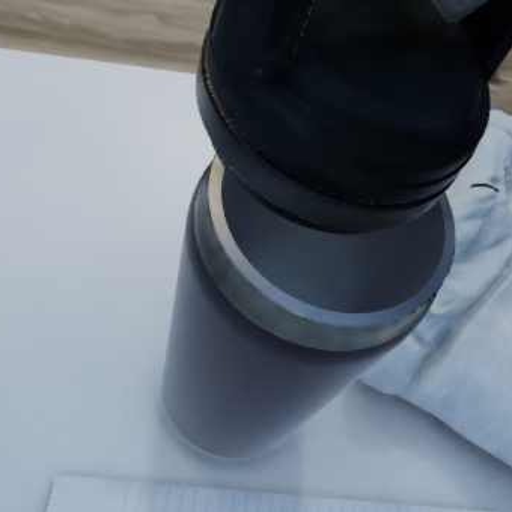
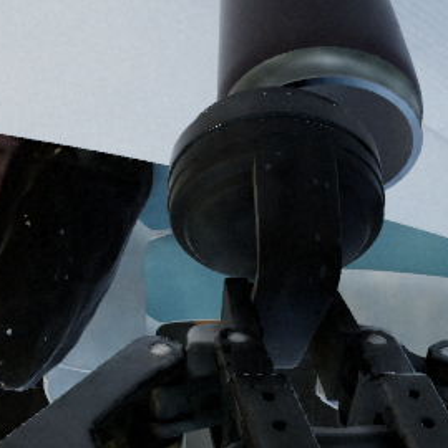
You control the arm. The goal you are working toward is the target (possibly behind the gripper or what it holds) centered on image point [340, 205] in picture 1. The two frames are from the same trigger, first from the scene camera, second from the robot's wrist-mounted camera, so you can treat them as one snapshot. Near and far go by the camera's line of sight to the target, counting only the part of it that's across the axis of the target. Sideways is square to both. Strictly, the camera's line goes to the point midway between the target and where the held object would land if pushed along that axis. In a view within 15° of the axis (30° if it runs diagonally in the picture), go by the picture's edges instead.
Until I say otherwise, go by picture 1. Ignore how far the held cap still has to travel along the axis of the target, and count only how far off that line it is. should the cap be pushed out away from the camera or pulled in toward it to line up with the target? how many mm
pulled in toward the camera, 15.2 mm

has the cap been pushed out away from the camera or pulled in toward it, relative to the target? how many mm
pushed out away from the camera, 15.2 mm

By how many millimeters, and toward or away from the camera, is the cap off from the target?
15.2 mm away from the camera.

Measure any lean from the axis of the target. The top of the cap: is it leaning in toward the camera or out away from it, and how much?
Out away from the camera, 3 degrees

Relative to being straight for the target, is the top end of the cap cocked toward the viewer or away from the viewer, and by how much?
Away from the viewer, 3°

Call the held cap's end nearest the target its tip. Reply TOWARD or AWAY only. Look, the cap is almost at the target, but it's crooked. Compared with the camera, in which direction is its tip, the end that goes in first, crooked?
TOWARD

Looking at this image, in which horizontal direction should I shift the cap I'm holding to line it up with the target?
To the right.

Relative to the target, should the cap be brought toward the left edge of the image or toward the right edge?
It should be brought toward the right edge.

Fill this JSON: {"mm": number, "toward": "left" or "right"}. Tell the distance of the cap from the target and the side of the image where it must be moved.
{"mm": 14.0, "toward": "right"}

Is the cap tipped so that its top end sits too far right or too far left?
right

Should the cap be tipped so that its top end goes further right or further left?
left
